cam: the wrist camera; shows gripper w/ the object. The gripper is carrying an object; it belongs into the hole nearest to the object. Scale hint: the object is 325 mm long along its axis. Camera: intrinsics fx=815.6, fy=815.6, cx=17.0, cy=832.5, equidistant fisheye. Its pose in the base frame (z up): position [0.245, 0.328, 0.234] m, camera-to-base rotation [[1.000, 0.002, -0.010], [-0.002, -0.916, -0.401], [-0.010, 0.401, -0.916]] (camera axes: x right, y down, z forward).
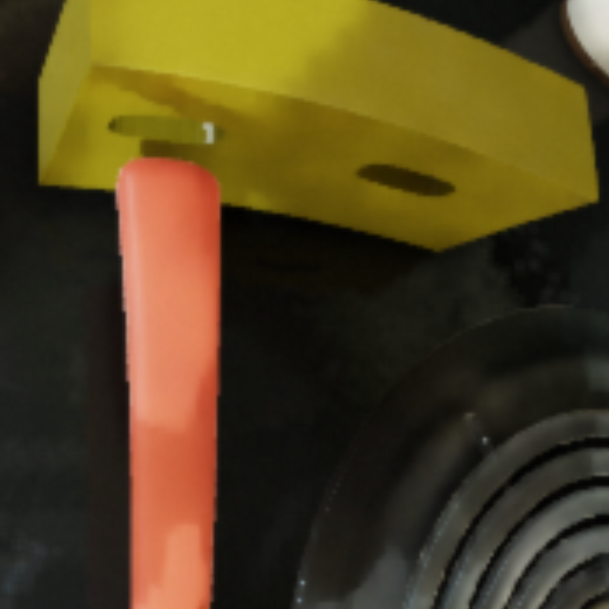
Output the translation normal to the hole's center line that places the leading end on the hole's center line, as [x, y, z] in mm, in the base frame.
[0.6, 0.0, -2.4]

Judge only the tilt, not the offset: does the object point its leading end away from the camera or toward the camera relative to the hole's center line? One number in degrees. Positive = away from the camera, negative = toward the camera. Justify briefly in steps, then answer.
If it were straight, the object would be seen about 66° from end-on
It's seen about 63° from end-on
Its tail end leans 66 - 63 = 3° toward the camera, so its leading end points away from the camera
=> 3

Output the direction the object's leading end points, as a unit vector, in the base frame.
[0.00, 1.00, -0.06]

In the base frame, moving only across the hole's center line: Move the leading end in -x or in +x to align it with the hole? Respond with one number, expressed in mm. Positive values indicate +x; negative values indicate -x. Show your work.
Move right ≈ 0.2 mm, along [0.99, 0.00, 0.17]
Move away from the camera ≈ 2.4 mm, along [0.17, 0.00, -0.99]
x: 0.2 × 0.99 + 2.4 × 0.17 = 0.6 mm
=> 0.6

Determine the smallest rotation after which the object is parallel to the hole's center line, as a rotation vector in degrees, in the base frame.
[4, 0, 0]

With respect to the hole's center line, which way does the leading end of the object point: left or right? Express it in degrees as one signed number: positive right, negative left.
-1

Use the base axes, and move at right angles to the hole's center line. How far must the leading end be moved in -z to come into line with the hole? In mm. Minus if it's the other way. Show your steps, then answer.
Move right ≈ 0.2 mm, along [0.99, 0.00, 0.17]
Move away from the camera ≈ 2.4 mm, along [0.17, 0.00, -0.99]
z: 0.2 × 0.17 + 2.4 × -0.99 = -2.3 mm
=> 2.3

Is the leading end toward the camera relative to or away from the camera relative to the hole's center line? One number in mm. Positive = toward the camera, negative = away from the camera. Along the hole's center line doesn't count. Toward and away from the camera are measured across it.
2.4
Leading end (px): (167, 163)
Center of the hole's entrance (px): (167, 129)
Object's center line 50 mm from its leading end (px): (173, 393)
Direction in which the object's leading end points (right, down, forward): [0.00, -0.94, -0.34]
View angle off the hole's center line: 64°
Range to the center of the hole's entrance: 18.3 cm
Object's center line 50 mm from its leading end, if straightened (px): (170, 396)
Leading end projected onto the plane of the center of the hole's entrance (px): (166, 124)
